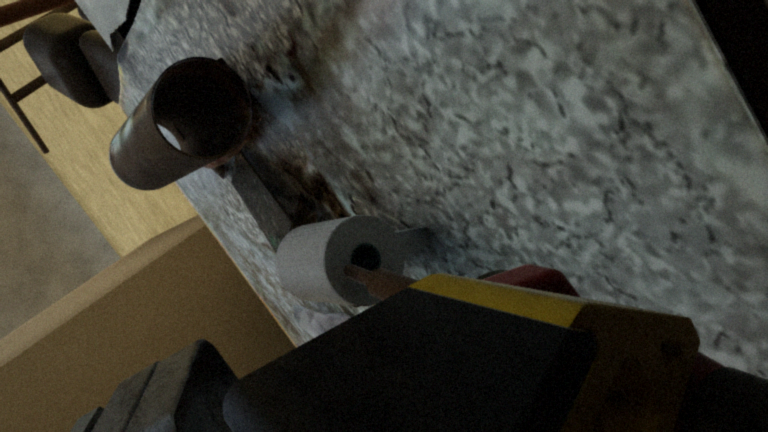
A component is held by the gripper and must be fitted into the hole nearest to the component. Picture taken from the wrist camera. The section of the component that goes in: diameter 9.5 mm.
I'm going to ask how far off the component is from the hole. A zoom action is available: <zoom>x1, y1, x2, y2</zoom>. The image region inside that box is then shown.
<zoom>300, 200, 420, 320</zoom>
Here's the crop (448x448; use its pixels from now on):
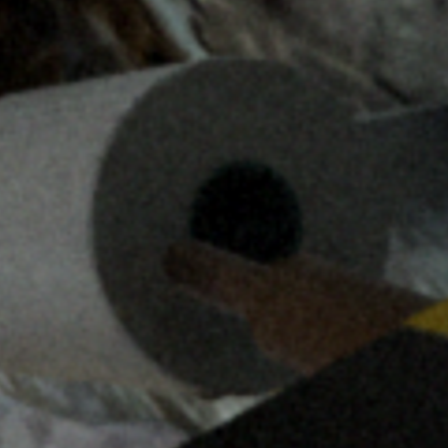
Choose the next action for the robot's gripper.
Tilt the component's tail end 9 deg up in the image and 3 deg away from the camera, pivoting on its leading end. Shift the component 2.7 mm up in the image and 9.8 mm away from the camera. Then slide it straight in.
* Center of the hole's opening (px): (246, 224)
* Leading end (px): (160, 254)
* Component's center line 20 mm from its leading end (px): (242, 287)
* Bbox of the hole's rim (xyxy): [194, 167, 296, 282]
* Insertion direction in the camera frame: [-0.48, 0.08, 0.87]
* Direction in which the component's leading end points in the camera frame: [-0.43, -0.07, 0.90]
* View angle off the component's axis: 23 deg
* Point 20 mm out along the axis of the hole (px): (344, 221)
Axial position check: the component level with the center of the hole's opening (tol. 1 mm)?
Yes
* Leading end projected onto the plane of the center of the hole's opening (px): (157, 254)
